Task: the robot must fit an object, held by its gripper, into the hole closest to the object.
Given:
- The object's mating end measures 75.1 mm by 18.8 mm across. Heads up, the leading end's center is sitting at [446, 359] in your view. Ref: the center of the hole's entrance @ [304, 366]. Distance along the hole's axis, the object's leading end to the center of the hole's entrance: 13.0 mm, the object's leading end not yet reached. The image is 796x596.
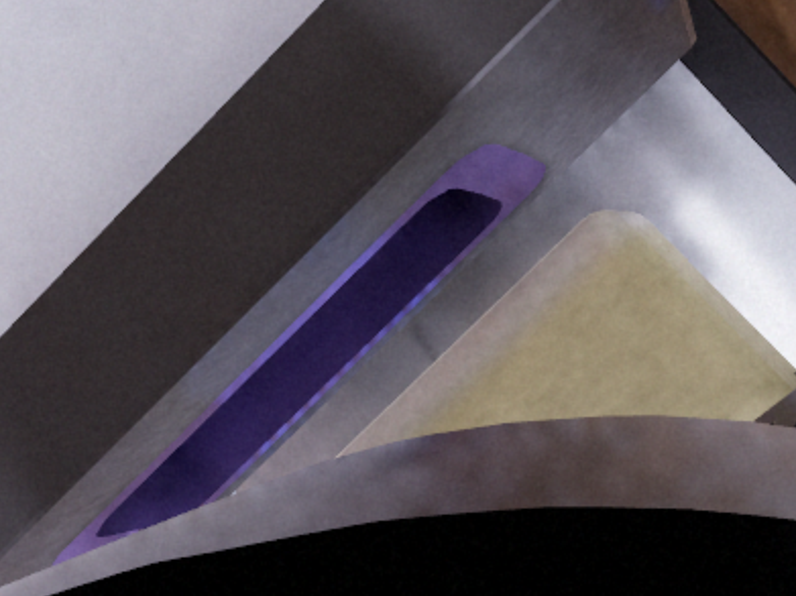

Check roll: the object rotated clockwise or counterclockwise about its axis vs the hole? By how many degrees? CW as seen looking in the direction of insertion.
counterclockwise, 0.5°

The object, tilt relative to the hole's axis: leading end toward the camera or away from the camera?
toward

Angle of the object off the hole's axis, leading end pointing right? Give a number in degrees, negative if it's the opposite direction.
-1.2

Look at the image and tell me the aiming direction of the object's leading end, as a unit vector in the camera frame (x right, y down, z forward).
[-0.65, -0.72, 0.25]

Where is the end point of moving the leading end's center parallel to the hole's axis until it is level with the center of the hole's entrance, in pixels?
[396, 301]

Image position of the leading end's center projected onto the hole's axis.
[353, 428]
